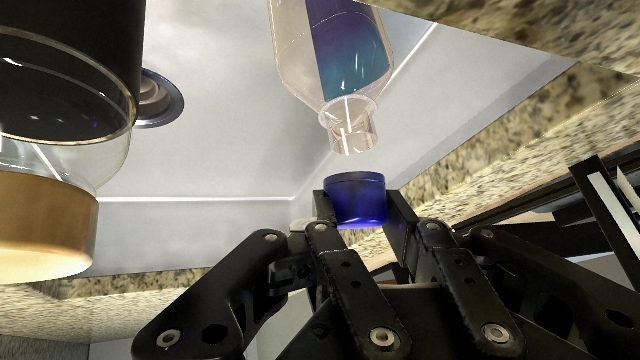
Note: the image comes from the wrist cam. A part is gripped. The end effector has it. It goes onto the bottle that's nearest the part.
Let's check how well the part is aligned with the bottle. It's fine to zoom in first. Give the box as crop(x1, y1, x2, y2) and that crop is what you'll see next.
crop(280, 100, 430, 250)
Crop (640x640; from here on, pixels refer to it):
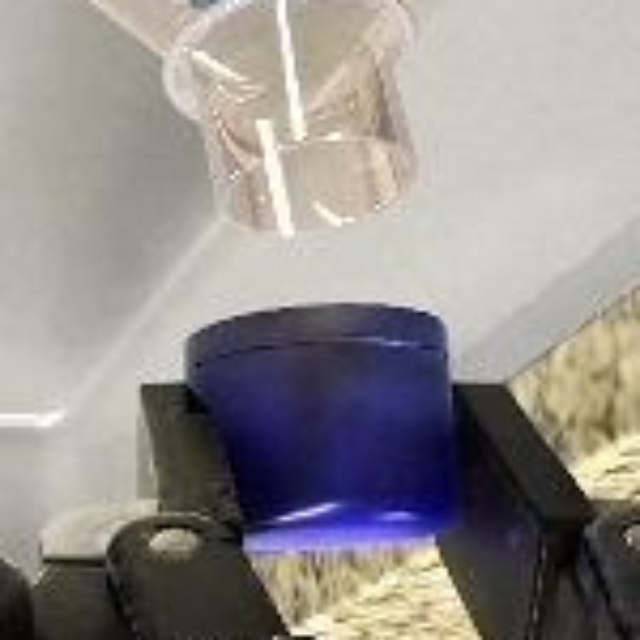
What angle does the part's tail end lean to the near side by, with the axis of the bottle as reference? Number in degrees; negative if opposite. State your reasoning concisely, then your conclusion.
If it were straight, the part would be seen about 68° from end-on
It's seen about 76° from end-on
Its tail end leans 76 - 68 = 8° to the far side, so its leading end points to the near side
Answer: -8
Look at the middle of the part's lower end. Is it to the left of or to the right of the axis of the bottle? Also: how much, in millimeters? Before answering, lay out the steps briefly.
Leading end at (313, 337), bottle at (317, 187)
Gap along the axis ≈ 20.5 mm
Pushed straight on, it lands at (281, 186)
Its miss has a component of 35.3 px left
Scale that way ≈ 8.18 px/mm
Offset = 35.3 / 8.18 = 4.3 mm
Answer: 4.3 mm left
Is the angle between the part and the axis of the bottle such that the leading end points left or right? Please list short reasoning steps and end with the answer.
Leading end at (313, 337)
20 mm back along its center line: (325, 508)
If it were straight, that would be at (349, 500)
The difference has a component of 25.0 px left
At about 8.94 px/mm, that's 25.0 / 8.94 = 2.8 mm
Its tail end leans asin(2.8 / 20) = 8° that way, so its leading end points right
Answer: right
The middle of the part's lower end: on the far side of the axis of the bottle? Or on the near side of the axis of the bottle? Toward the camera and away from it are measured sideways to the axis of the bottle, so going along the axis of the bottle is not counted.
near side
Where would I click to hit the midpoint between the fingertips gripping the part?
(311, 456)
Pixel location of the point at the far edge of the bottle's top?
(326, 232)
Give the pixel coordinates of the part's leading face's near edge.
(301, 304)
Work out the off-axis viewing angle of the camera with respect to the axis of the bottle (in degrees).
62
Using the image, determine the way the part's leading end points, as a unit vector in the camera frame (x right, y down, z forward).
[-0.04, -0.97, 0.24]
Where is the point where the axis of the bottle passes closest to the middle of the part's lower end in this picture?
(351, 337)
